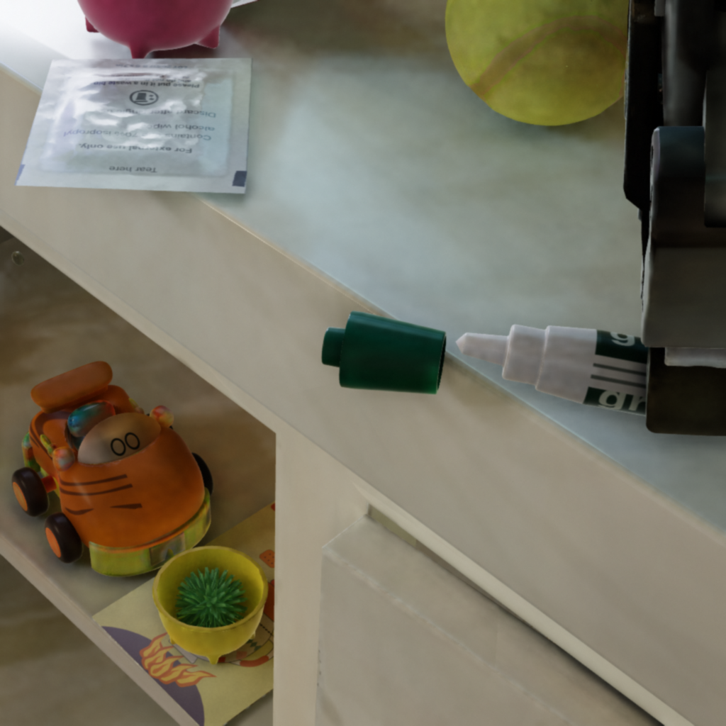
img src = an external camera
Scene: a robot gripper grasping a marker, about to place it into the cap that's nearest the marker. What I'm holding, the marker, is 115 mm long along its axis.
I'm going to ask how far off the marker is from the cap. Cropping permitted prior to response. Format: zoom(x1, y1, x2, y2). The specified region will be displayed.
zoom(380, 220, 600, 440)
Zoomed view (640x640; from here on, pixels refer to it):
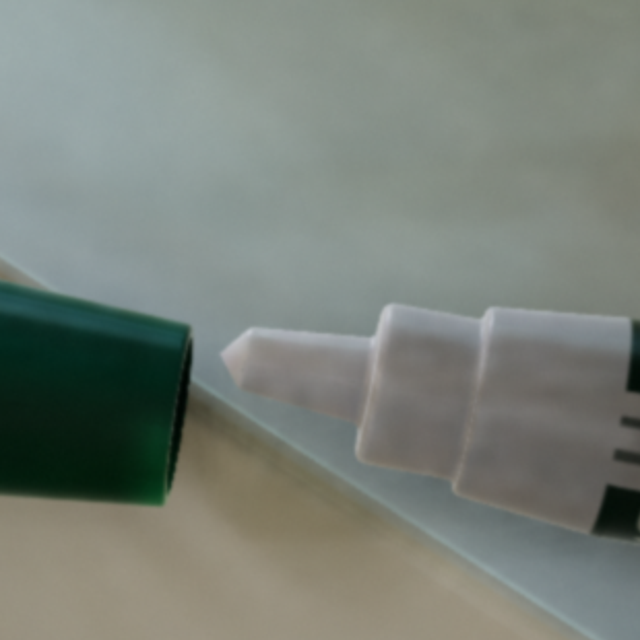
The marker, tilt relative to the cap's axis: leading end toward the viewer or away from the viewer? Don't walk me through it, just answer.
Toward
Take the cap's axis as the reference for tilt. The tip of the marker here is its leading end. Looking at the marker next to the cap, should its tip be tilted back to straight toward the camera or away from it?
Its tip should be tilted back away from the camera.
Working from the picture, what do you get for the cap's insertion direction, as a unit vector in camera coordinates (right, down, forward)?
[-0.98, -0.15, 0.12]
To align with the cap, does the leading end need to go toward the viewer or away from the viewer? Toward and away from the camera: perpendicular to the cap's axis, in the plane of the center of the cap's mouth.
Away
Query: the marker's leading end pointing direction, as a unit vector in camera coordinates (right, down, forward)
[-0.98, -0.19, 0.06]
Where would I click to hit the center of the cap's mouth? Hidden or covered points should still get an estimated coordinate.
(179, 416)
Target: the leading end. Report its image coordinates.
(219, 353)
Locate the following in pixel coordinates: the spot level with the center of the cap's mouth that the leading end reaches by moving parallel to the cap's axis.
(183, 348)
